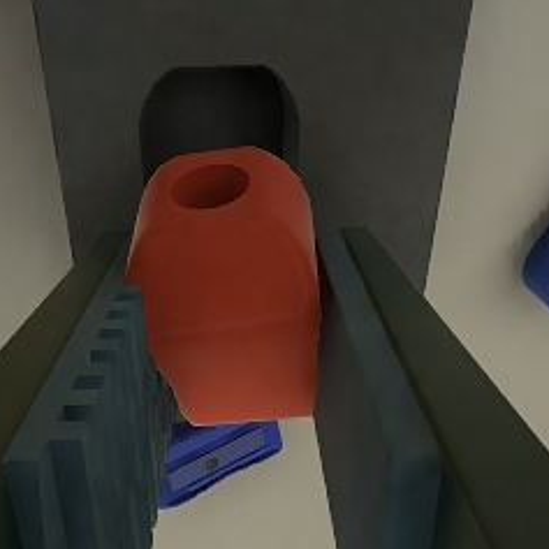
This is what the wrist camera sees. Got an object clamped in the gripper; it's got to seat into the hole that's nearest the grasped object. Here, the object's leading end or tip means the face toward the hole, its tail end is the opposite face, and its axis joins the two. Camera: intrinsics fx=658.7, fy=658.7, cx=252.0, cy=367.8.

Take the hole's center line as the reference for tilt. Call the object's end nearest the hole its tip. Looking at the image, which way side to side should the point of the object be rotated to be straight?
Left

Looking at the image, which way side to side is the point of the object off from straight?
Right

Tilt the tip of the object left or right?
Left

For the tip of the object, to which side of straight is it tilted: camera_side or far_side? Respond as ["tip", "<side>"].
["tip", "camera_side"]

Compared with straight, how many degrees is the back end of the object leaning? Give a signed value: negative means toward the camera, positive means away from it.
+11°

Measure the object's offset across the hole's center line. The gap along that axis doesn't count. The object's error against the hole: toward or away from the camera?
Away

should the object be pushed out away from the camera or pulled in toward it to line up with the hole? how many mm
pulled in toward the camera, 2.9 mm

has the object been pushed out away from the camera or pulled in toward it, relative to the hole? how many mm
pushed out away from the camera, 2.9 mm

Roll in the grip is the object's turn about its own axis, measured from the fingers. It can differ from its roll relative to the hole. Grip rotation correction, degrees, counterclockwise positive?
-8°

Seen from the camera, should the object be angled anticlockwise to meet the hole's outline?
No

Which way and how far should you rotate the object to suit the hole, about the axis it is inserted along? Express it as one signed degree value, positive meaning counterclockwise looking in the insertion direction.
-10°
